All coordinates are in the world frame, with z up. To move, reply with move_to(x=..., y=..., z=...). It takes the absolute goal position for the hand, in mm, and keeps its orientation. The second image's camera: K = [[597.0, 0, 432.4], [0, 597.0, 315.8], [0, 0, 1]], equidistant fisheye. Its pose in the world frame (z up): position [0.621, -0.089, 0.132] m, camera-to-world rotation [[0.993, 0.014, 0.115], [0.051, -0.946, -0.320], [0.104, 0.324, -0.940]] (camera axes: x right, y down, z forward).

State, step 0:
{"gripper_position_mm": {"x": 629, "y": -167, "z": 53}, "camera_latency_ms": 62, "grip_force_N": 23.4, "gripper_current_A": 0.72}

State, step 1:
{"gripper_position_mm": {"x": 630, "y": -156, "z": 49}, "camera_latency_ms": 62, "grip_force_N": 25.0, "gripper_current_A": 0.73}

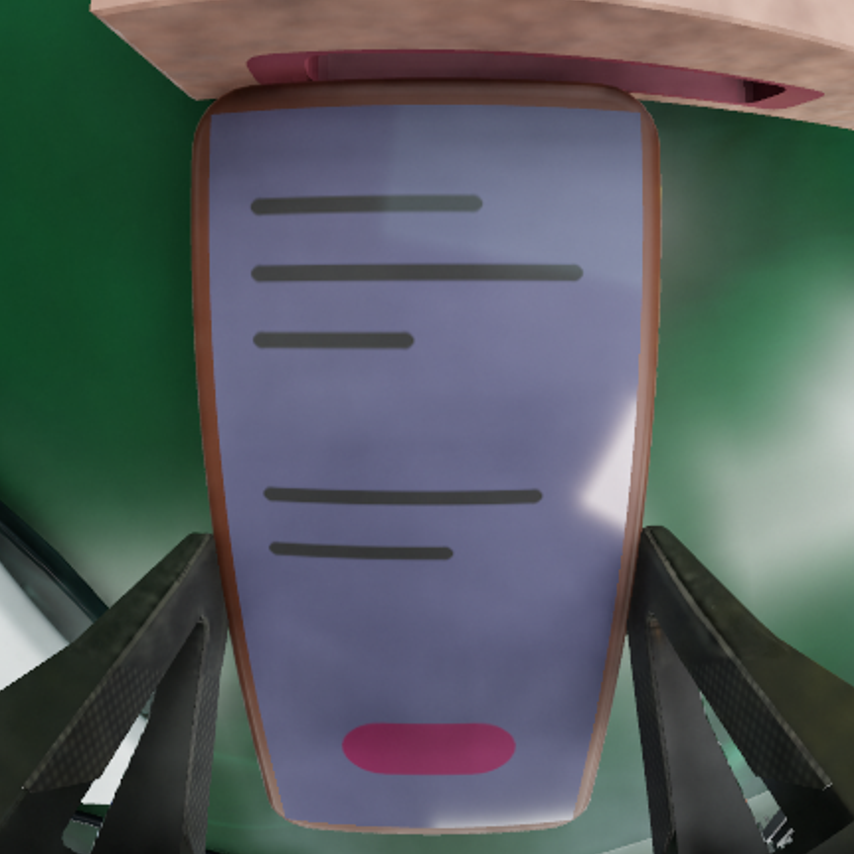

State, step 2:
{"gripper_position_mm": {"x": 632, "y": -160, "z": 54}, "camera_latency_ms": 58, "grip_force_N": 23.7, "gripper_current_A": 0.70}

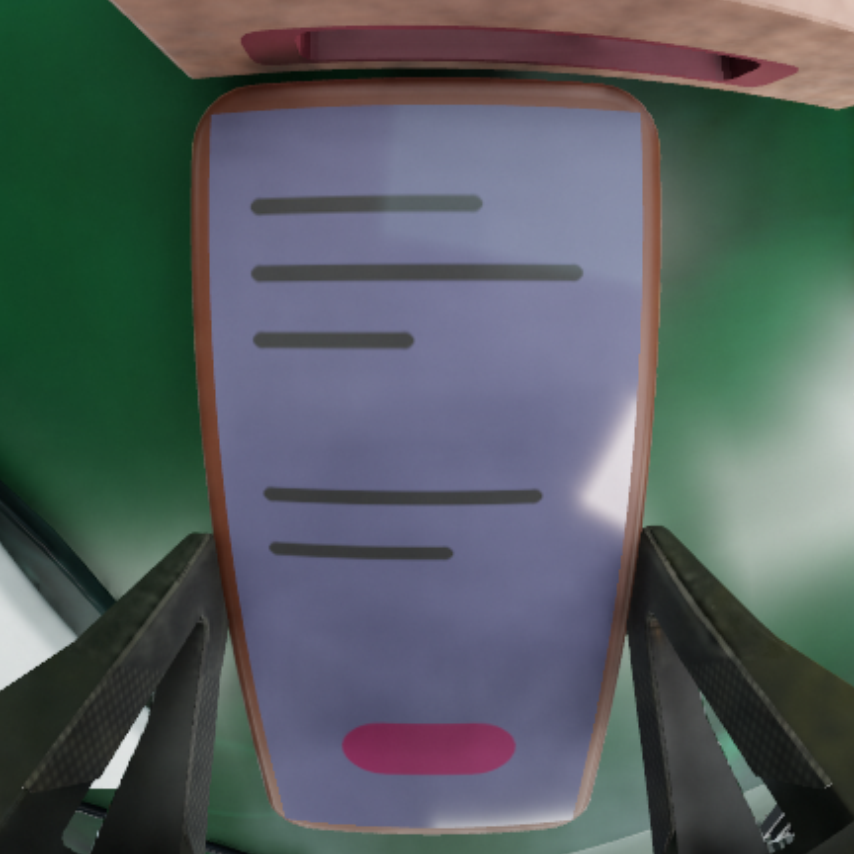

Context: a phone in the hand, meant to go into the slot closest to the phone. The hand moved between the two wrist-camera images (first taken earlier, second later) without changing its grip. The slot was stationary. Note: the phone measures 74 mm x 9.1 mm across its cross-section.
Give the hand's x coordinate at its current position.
632

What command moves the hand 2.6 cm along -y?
move_to(x=632, y=-186, z=54)

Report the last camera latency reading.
58 ms
